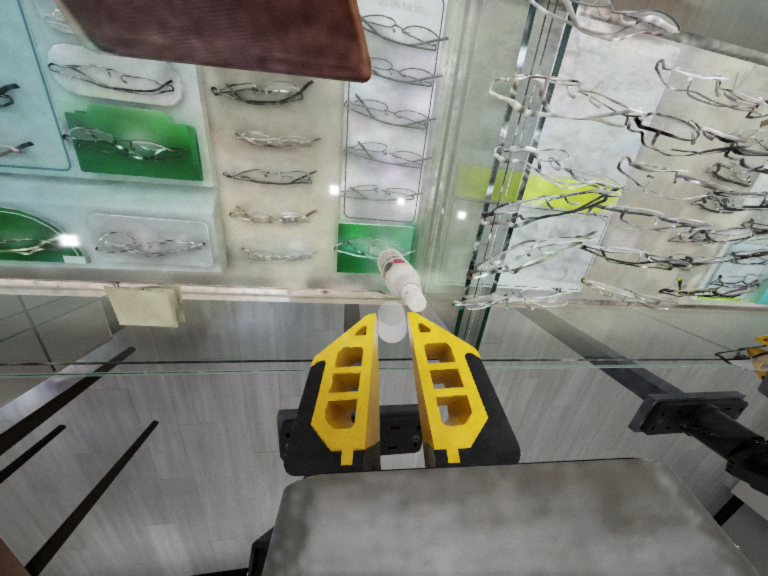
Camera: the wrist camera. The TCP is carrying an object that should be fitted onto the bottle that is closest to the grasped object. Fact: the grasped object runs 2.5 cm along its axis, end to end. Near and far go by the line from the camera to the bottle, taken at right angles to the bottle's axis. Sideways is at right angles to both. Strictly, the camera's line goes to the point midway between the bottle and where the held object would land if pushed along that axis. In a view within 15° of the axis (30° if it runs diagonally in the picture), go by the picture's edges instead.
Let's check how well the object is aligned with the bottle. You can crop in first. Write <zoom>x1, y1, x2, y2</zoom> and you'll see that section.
<zoom>330, 250, 450, 370</zoom>
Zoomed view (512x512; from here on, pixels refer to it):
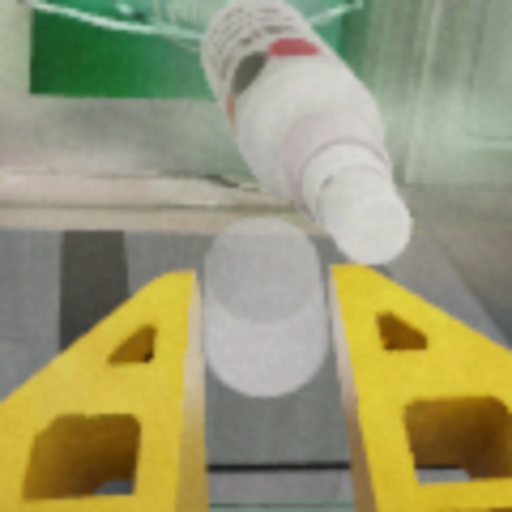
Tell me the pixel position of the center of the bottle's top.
(375, 233)
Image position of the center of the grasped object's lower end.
(262, 270)
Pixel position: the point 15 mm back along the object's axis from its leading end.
(263, 310)
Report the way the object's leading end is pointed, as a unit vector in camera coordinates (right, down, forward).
[0.02, -0.25, 0.97]
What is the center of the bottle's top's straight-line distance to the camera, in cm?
16.9 cm
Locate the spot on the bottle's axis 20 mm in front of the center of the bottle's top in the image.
(412, 292)
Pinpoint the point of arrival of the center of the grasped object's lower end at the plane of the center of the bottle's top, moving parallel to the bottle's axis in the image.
(245, 224)
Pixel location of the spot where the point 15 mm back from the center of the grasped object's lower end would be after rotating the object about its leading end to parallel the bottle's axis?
(281, 323)
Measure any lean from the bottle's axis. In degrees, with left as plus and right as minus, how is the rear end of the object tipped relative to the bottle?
+5°
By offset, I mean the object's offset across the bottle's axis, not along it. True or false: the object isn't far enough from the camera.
True
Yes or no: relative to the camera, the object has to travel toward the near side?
No
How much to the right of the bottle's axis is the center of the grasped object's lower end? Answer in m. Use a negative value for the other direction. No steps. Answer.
-0.0180
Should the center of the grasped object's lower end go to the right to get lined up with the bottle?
yes
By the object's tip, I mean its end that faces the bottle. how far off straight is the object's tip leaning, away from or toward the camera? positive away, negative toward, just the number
+10°
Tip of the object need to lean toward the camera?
Yes
